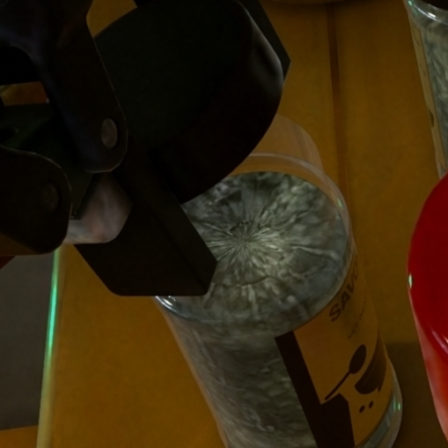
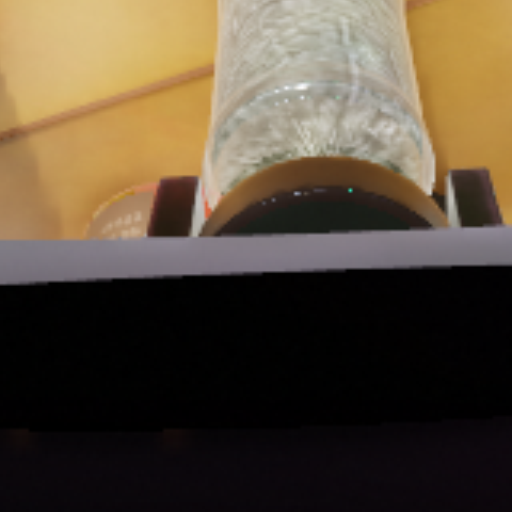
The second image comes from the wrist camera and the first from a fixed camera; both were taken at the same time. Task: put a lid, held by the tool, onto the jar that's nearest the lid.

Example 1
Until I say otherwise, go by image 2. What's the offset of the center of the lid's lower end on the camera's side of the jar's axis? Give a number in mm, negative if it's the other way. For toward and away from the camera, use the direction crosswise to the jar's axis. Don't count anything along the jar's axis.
4.7
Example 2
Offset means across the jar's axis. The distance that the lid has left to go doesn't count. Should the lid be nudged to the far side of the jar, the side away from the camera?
Yes
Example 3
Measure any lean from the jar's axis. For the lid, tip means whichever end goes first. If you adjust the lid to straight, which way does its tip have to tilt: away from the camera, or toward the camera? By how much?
Toward the camera, 14 degrees
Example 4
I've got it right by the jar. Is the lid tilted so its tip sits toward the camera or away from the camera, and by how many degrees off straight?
Tip away from the camera, 14°
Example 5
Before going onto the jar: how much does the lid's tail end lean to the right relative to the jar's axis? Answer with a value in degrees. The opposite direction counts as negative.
-1
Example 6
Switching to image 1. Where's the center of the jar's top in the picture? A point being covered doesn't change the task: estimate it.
(239,230)
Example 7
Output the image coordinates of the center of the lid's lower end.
(176,122)
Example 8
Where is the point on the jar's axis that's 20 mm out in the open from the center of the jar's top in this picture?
(214,165)
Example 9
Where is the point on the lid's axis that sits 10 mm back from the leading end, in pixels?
(149,86)
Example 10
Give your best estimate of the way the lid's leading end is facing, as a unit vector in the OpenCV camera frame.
[0.48, 0.60, 0.63]
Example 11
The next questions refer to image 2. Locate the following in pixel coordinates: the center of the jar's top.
(318,183)
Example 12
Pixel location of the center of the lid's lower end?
(326,278)
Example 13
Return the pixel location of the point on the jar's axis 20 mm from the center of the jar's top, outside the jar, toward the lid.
(322,254)
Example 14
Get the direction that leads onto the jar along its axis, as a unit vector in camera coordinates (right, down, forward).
[-0.02, -0.56, 0.83]
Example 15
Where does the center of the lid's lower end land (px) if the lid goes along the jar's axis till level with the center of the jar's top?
(320,163)
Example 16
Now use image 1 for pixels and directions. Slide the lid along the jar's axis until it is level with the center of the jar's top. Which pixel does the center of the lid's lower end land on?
(219,226)
